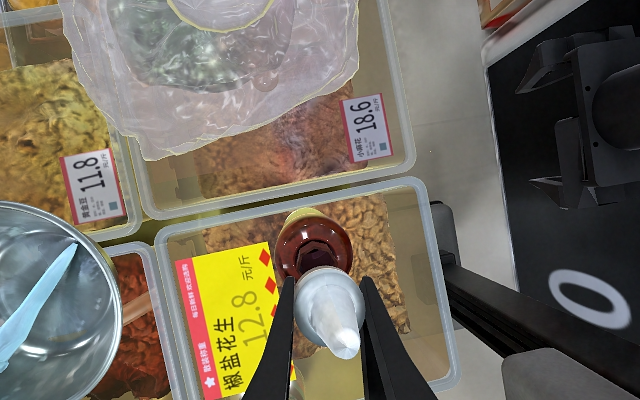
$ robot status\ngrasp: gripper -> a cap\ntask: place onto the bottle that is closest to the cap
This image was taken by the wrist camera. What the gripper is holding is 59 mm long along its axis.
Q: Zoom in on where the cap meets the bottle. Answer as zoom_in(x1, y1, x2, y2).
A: zoom_in(210, 130, 480, 400)
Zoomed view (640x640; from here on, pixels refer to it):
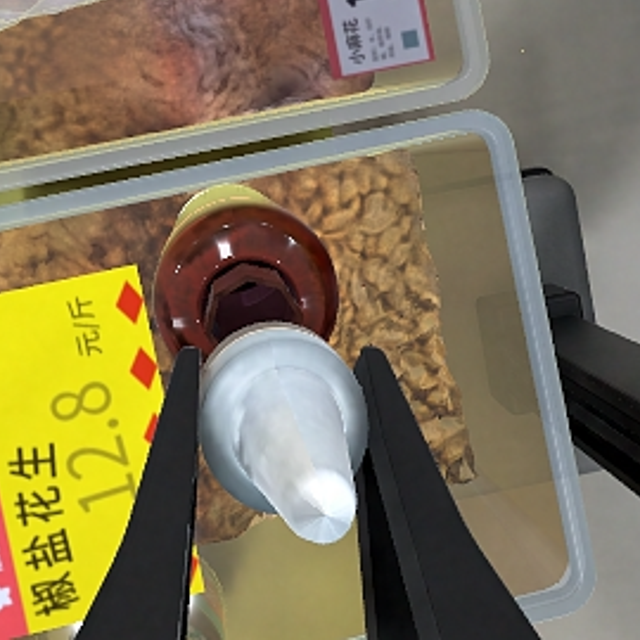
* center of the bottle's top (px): (254,324)
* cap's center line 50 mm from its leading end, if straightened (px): (309,539)

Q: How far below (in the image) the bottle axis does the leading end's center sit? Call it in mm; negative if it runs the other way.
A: 6

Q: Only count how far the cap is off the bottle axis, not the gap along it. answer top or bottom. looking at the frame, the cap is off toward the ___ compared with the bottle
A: bottom
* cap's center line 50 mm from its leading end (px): (314,488)
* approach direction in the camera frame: [-0.07, -0.02, 1.00]
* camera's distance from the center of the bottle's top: 17.4 cm
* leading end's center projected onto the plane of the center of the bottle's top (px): (259,350)
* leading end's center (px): (272,399)
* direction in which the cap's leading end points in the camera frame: [-0.08, 0.10, 0.99]
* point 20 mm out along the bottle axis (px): (260,347)

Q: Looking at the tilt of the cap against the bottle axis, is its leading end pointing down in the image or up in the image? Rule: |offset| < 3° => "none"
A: down

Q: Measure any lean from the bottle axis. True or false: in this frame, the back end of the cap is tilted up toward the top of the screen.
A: True
